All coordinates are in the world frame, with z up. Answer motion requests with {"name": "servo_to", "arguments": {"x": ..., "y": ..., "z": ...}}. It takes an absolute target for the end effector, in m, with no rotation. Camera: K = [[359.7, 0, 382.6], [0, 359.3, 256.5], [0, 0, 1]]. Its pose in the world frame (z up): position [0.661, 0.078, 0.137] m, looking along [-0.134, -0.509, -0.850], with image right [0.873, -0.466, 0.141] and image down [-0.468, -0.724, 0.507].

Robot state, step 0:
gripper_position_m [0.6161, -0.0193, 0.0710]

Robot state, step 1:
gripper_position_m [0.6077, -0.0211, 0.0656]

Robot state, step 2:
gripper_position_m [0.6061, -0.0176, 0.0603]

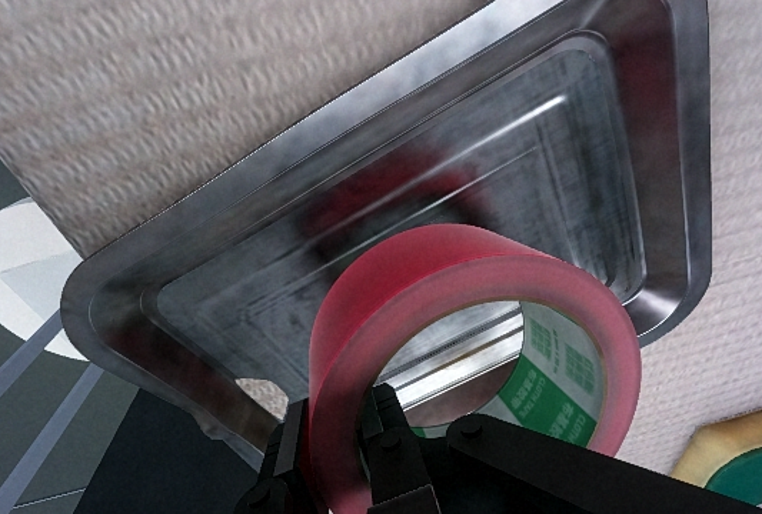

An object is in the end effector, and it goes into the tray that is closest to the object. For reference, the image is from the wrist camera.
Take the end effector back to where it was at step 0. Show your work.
Now at [0.6061, -0.0176, 0.0603]
Move by [0.0100, -0.0017, 0.0107]
x: 0.6061 + 0.0100 = 0.6161
y: -0.0176 - 0.0017 = -0.0193
z: 0.0603 + 0.0107 = 0.0710
Final answer: {"name": "servo_to", "arguments": {"x": 0.6161, "y": -0.0193, "z": 0.0710}}

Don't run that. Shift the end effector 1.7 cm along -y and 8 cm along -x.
{"name": "servo_to", "arguments": {"x": 0.5261, "y": -0.0346, "z": 0.0603}}
